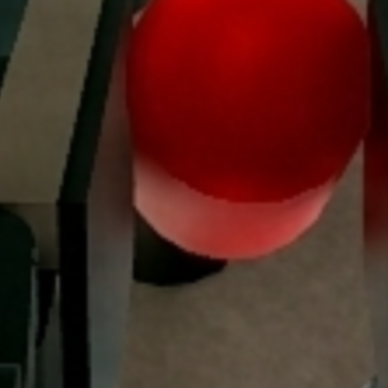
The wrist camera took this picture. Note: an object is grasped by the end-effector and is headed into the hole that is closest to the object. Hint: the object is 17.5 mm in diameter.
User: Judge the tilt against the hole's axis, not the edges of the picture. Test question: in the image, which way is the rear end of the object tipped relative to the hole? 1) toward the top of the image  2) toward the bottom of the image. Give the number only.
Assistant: 1
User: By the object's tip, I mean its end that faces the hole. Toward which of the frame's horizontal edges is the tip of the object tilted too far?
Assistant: Toward the bottom edge
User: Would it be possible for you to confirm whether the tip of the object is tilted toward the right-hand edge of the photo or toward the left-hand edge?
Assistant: It is tilted toward the right-hand edge.
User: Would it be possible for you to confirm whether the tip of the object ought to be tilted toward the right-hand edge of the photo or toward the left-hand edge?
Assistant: It ought to be tilted toward the left-hand edge.
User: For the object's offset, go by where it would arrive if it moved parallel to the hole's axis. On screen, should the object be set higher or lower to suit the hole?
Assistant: higher
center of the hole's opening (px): (166, 184)
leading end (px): (228, 152)
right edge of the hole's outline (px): (266, 186)
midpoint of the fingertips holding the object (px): (248, 160)
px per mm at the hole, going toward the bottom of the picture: 11.0
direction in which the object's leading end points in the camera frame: [-0.05, 0.30, 0.95]
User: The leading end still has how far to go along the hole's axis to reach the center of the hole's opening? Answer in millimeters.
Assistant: Can't tell exactly from nearly end-on: roughly 8 to 30 mm. A look from the side would settle it.
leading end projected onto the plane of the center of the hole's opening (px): (196, 195)
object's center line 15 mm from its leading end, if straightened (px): (252, 119)
